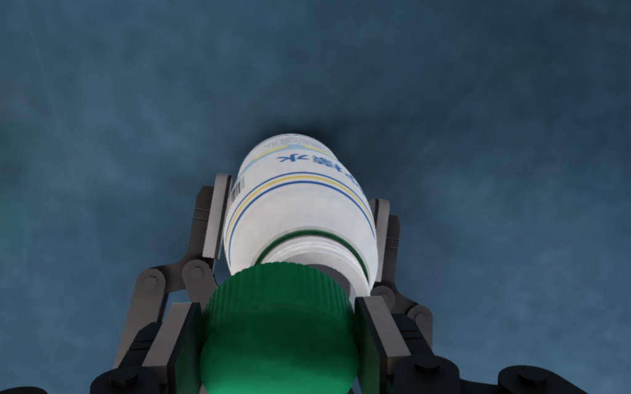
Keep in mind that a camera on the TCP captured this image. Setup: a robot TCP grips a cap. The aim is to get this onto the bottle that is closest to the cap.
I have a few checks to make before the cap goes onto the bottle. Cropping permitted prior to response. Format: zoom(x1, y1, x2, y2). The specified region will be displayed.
zoom(150, 104, 440, 394)
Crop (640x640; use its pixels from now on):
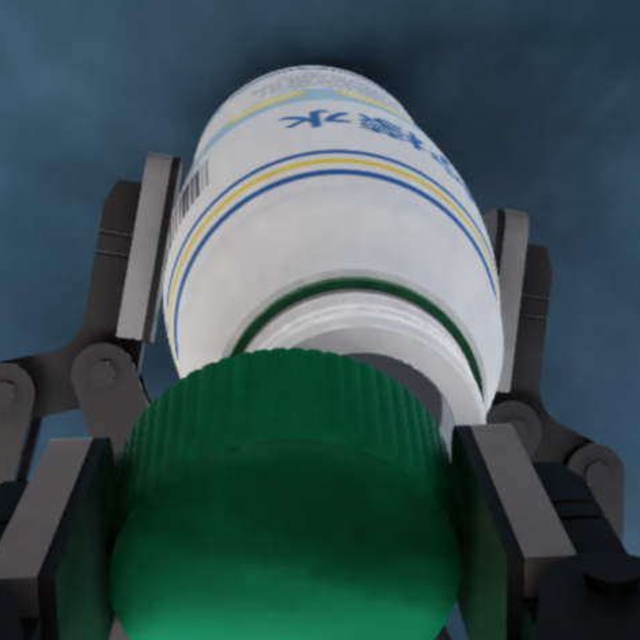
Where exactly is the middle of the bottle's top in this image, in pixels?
(359, 447)
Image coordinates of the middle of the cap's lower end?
(285, 487)
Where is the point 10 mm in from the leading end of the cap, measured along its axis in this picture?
(286, 542)
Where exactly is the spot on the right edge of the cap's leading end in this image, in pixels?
(451, 470)
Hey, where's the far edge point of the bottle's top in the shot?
(370, 566)
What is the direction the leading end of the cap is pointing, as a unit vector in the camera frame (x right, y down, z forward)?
[-0.07, -0.45, 0.89]
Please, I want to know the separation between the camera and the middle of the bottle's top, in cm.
17.0 cm
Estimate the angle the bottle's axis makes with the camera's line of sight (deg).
23.1°
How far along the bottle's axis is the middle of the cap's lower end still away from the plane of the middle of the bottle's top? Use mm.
8 mm
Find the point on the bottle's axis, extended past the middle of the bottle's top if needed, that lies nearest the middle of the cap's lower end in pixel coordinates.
(363, 472)
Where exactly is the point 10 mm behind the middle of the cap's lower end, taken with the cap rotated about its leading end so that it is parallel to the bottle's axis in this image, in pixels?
(286, 523)
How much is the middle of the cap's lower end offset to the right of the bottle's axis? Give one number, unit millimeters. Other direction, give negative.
-10
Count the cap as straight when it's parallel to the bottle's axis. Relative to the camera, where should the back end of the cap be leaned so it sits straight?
Toward the camera
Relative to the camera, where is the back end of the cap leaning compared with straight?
Away from the camera
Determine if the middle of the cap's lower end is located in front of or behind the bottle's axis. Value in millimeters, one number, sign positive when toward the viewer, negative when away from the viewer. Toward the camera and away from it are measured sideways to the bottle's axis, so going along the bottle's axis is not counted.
-1
